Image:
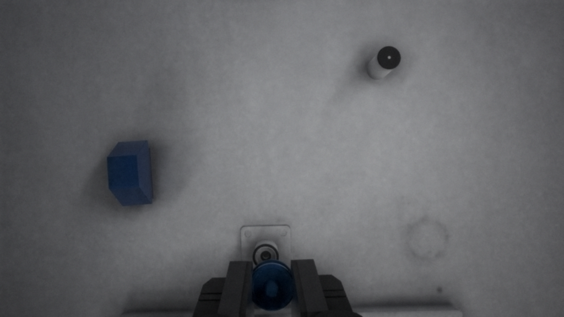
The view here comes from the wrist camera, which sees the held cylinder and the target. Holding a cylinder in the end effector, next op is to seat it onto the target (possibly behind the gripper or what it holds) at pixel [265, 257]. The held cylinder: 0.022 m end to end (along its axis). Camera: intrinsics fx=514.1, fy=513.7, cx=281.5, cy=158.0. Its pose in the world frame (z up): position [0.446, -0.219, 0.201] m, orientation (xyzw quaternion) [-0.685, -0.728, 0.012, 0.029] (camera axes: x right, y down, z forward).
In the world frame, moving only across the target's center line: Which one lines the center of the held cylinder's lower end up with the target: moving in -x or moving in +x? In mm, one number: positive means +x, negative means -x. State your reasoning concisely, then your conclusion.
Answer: Move right ≈ -1.8 mm, along [-0.06, 1.00, 0.00]
Move down in the image ≈ -7.6 mm, along [1.00, 0.06, 0.00]
x: -1.8 × -0.06 + -7.6 × 1.0 = -7.5 mm
Final answer: -7.5

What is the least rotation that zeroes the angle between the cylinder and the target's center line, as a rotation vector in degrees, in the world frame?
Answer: [0, 4, 0]

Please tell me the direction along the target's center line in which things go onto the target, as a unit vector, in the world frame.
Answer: [0.00, 0.00, -1.00]

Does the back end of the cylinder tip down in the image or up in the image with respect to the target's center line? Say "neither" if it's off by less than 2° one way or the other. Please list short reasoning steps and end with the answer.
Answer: Leading end at (271, 281)
20 mm back along its center line: (271, 289)
If it were straight, that would be at (271, 294)
The difference has a component of 5.1 px up in the image
At about 3.62 px/mm, that's 5.1 / 3.62 = 1.4 mm
Its back end leans asin(1.4 / 20) = 4° that way, so its leading end points down in the image
Final answer: up

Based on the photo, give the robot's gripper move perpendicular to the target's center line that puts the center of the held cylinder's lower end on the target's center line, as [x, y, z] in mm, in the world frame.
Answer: [-7.5, -2.3, 0.0]

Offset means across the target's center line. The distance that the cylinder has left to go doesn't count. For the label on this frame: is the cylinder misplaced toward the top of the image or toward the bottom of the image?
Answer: Bottom

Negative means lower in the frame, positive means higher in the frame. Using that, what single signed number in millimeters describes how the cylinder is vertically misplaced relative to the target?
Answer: -7.6 mm

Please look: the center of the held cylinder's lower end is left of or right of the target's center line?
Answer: right

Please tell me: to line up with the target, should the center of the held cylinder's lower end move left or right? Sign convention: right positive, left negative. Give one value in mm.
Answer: -1.8

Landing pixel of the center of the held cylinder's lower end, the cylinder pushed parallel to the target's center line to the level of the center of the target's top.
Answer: (271, 281)
